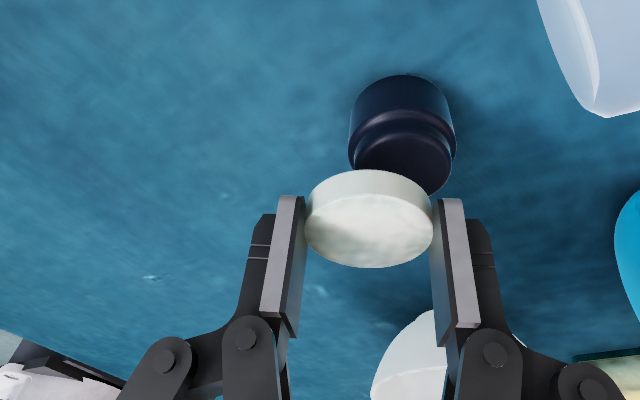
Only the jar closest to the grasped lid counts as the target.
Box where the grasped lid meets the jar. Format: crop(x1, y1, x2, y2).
crop(170, 0, 490, 320)
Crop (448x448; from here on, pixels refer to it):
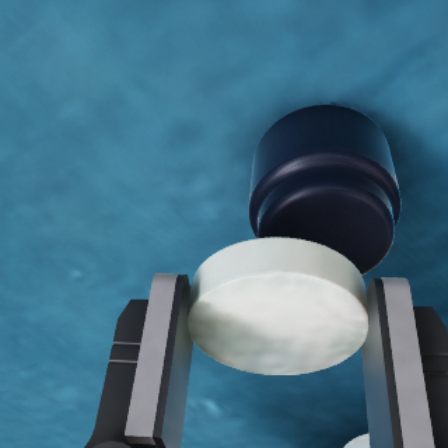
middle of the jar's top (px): (324, 241)
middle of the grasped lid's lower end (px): (276, 294)
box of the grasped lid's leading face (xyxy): [190, 235, 365, 341]
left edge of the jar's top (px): (257, 244)
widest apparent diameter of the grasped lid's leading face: 175 px
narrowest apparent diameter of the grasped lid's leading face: 106 px
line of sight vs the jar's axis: 43.0°
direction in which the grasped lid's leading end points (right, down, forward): [0.08, -0.78, 0.62]
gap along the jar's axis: 20.1 mm
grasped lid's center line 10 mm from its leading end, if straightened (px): (275, 328)
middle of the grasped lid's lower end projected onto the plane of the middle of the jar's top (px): (277, 236)
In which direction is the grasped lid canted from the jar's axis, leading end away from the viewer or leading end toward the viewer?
toward
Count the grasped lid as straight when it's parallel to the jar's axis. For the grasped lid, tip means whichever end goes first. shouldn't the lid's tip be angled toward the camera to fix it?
no
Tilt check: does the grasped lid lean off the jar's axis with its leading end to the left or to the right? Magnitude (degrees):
left, 0.1°
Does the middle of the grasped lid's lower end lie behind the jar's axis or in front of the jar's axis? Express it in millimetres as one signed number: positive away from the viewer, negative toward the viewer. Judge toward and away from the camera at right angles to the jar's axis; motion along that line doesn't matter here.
-2.5
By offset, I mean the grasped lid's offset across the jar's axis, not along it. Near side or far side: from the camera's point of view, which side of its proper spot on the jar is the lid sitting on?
Near side
